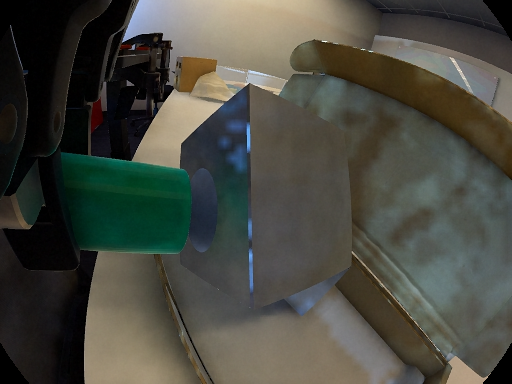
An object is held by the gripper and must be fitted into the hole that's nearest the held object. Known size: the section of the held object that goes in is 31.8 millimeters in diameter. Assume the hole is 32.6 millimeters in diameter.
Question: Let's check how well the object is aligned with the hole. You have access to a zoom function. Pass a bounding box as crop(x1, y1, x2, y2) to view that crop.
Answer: crop(20, 90, 250, 320)
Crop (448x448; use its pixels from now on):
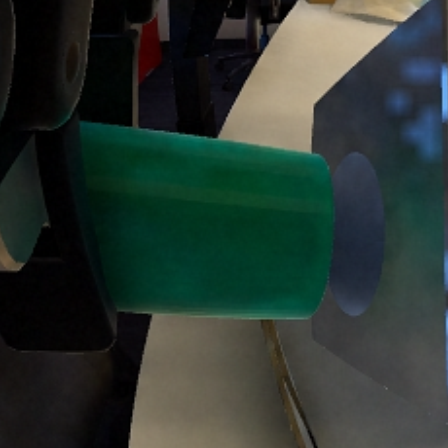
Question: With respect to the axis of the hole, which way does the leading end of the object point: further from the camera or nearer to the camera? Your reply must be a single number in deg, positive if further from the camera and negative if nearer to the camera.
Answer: -1
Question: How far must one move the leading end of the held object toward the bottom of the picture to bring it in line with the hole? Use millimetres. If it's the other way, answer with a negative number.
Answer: -1
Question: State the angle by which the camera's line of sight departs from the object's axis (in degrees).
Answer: 75°
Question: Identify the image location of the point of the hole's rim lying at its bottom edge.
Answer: (349, 315)
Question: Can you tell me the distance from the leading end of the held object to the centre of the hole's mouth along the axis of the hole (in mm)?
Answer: 8 mm
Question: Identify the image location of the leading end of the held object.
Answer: (308, 237)
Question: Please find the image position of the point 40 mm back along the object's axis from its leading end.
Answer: (102, 215)
